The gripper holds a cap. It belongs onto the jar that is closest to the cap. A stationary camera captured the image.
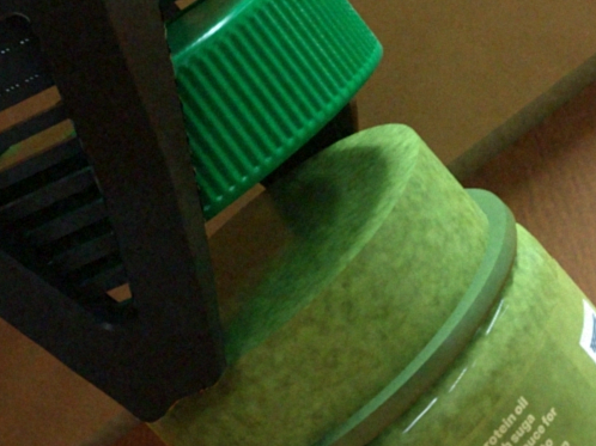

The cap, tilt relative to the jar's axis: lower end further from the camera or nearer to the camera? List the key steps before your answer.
If it were straight, the cap would be seen about 75° from end-on
It's seen about 82° from end-on
Its back end leans 82 - 75 = 7° further from the camera, so its lower end points nearer to the camera
Answer: Nearer

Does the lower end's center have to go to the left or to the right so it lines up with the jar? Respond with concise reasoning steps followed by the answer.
Lower end at (202, 181), jar at (263, 257)
Gap along the axis ≈ 15.4 mm
Pushed straight on, it lands at (267, 254)
Its miss has a component of 5.1 px to the right
Scale that way ≈ 6.6 px/mm
Offset = 5.1 / 6.6 = 0.8 mm
Answer: Left

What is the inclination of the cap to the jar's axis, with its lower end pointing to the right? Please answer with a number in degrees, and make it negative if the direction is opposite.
-5

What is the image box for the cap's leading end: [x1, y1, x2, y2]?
[21, 46, 383, 323]

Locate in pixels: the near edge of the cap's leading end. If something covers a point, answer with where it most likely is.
(228, 207)

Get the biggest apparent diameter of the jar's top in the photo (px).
395 px

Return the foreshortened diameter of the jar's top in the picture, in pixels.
117 px

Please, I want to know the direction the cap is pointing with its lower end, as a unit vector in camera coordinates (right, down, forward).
[0.59, 0.79, 0.19]

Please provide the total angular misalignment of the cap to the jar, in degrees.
8°
